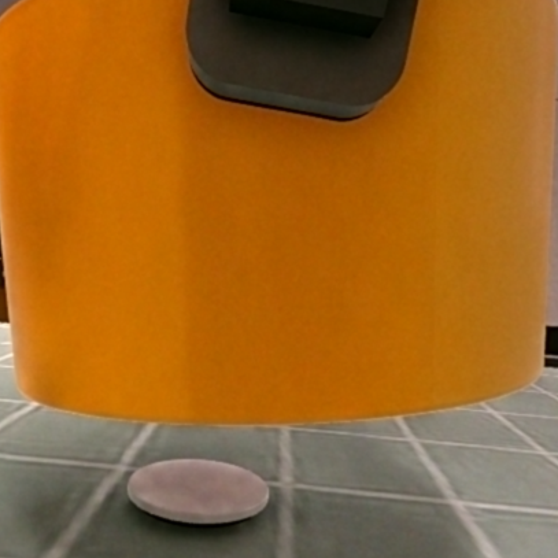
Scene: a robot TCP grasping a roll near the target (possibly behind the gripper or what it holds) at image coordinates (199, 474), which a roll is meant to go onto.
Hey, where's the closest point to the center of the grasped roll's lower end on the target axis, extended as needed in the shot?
(207, 359)

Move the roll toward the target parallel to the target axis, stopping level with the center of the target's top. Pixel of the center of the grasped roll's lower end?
(260, 481)

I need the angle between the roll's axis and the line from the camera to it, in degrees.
81 degrees

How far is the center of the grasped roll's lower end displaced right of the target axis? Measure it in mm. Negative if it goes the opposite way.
12.6

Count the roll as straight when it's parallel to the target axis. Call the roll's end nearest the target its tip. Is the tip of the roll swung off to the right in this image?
Yes.

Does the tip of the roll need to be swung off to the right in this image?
No.

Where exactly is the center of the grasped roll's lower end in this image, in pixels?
(271, 365)

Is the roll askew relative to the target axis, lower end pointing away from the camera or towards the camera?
towards

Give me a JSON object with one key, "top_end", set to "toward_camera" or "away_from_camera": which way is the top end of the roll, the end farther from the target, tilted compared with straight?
{"top_end": "away_from_camera"}

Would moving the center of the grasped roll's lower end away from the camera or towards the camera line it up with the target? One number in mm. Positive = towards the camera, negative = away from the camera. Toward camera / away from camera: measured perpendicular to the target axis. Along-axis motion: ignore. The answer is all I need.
-1.1

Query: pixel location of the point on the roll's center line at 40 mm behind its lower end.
(264, 151)
